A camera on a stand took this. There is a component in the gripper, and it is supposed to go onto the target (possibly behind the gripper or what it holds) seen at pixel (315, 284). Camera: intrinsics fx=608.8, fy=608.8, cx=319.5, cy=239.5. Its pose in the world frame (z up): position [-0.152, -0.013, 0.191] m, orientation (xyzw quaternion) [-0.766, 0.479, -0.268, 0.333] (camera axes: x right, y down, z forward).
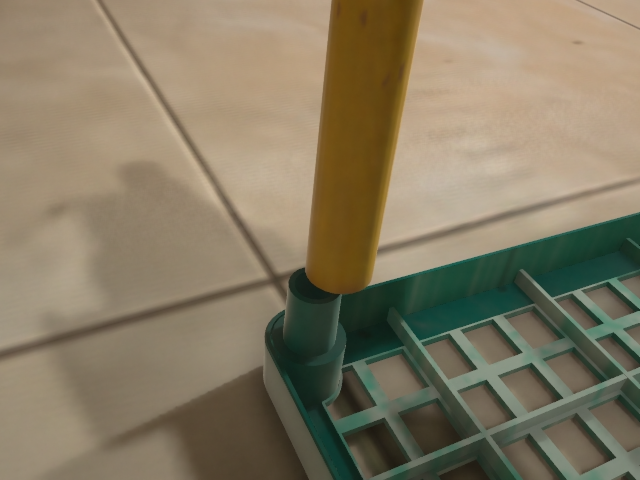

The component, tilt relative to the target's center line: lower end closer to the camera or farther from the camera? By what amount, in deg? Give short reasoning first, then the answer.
Lower end at [338, 271]
50 mm back along its center line: [361, 112]
If it were straight, that would be at [362, 115]
The difference has a component of 3.3 px farther from the camera
At about 1.97 px/mm, that's 3.3 / 1.97 = 1.7 mm
Its back end leans asin(1.7 / 50) = 2° that way, so its lower end points closer to the camera
Answer: closer, 2 deg
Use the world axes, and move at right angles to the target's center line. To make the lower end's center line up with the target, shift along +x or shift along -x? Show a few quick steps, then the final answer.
Move right ≈ -6.1 mm, along [0.30, -0.95, 0.00]
Move farther from the camera ≈ -4.4 mm, along [0.95, 0.30, 0.00]
x: -6.1 × 0.3 + -4.4 × 0.95 = -6.0 mm
Answer: -x
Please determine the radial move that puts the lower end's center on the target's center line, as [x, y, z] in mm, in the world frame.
[-6.0, 4.5, 0.0]
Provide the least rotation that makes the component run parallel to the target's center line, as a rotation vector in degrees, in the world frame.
[1, -2, 0]
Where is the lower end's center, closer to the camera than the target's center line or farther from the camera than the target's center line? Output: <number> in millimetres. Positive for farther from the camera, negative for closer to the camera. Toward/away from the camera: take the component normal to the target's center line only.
4.4
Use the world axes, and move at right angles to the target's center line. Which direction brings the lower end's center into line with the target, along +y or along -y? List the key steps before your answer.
Move right ≈ -6.1 mm, along [0.30, -0.95, 0.00]
Move farther from the camera ≈ -4.4 mm, along [0.95, 0.30, 0.00]
y: -6.1 × -0.95 + -4.4 × 0.3 = 4.5 mm
Answer: +y
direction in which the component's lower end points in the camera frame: [-0.09, 0.79, 0.61]
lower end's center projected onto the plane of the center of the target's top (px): [337, 277]
